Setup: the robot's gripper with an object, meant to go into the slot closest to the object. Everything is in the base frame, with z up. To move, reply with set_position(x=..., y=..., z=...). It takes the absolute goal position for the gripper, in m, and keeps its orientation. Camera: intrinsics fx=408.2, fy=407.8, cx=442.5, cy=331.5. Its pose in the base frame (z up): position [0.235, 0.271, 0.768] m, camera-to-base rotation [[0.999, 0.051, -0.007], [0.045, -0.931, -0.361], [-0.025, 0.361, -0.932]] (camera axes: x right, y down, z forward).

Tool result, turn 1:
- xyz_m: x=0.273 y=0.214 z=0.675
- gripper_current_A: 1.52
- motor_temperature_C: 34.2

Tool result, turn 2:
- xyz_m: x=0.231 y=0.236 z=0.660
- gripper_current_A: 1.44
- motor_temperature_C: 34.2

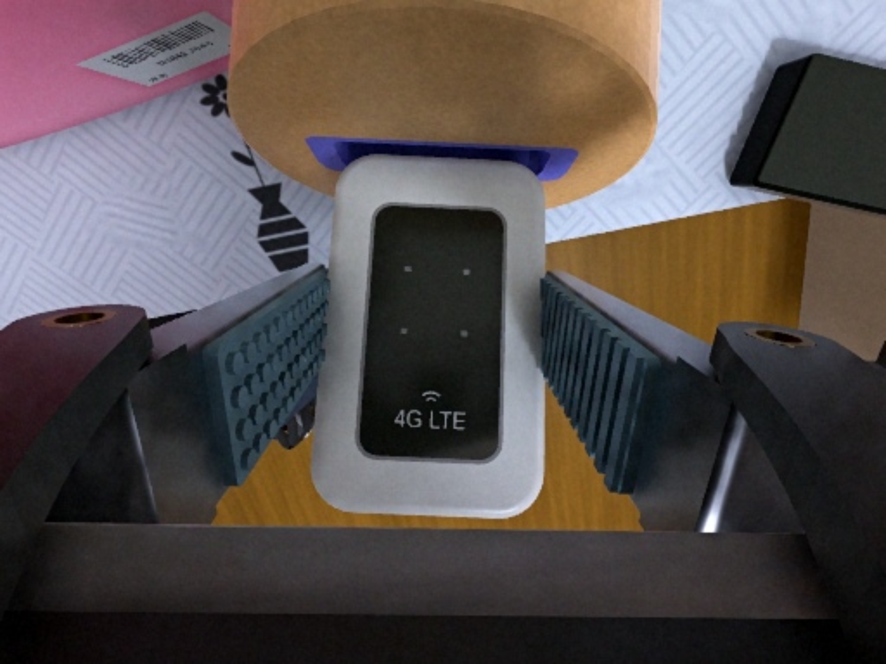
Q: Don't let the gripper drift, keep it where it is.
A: set_position(x=0.231, y=0.236, z=0.660)

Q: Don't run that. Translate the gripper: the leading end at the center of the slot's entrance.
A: set_position(x=0.231, y=0.238, z=0.659)
